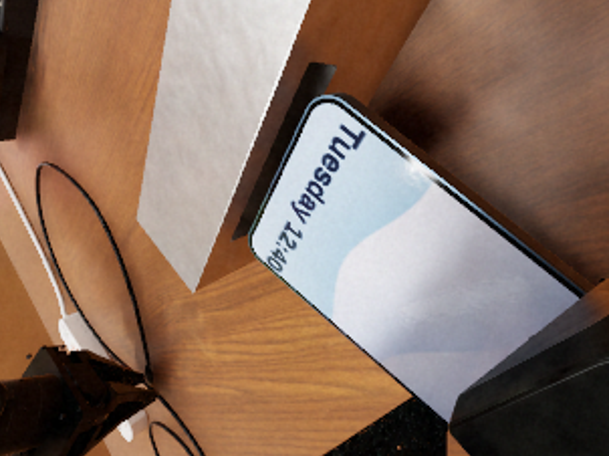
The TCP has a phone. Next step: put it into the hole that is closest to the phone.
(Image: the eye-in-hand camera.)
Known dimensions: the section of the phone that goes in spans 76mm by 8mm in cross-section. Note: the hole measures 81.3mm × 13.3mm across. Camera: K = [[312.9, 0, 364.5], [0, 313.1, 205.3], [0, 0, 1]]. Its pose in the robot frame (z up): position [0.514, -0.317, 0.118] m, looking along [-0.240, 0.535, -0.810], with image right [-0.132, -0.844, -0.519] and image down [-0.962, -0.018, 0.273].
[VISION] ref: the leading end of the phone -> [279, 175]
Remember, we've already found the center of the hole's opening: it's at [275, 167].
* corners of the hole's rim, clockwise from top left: [309, 61], [338, 65], [255, 231], [229, 242]
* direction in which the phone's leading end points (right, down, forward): [-0.77, -0.63, 0.09]
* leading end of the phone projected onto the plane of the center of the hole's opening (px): [271, 167]
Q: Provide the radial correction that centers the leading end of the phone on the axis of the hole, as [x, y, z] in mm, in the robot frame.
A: [-0.3, 0.3, -2.1]
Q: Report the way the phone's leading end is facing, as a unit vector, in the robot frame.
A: [0.69, 0.71, 0.16]
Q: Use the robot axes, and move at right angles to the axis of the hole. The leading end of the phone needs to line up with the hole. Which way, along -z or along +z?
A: -z
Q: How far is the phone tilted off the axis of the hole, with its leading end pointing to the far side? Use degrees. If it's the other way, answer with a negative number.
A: -6
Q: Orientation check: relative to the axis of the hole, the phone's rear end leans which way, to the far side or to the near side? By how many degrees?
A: far side, 6 degrees
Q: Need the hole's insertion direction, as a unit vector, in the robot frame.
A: [0.71, 0.71, 0.00]
